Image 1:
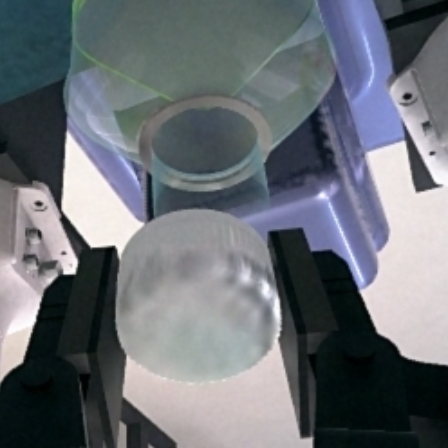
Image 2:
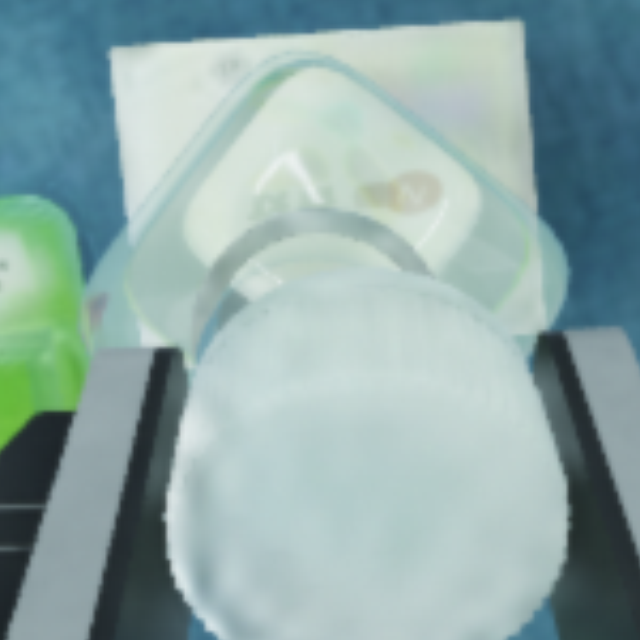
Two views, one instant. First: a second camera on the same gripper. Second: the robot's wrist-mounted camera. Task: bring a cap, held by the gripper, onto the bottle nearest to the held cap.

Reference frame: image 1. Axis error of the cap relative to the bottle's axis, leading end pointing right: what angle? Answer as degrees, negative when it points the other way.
+1
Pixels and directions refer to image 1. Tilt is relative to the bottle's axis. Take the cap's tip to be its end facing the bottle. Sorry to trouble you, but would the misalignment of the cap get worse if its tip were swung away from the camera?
Yes
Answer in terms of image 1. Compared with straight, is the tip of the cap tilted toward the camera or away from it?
The tip is tilted 16° away from the camera.
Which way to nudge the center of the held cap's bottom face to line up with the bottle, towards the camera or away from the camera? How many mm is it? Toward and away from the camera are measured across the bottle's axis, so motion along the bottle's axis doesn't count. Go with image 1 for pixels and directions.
1 mm towards
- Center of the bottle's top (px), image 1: [205, 147]
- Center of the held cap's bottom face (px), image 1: [195, 271]
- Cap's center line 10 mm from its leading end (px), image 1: [197, 303]
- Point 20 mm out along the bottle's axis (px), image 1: [212, 212]
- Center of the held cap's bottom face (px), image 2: [362, 421]
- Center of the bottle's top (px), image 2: [320, 336]
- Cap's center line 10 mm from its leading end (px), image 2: [366, 488]
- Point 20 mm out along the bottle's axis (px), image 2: [315, 381]
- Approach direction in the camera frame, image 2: [-0.01, -0.17, 0.98]
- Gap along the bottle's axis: 35 mm
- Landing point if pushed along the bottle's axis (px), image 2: [358, 331]
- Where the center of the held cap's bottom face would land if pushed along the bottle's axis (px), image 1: [185, 151]
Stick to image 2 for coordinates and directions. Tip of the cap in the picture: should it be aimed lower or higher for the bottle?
lower
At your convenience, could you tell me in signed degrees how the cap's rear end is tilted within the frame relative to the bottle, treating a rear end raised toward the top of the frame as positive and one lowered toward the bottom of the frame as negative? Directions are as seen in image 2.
-16°
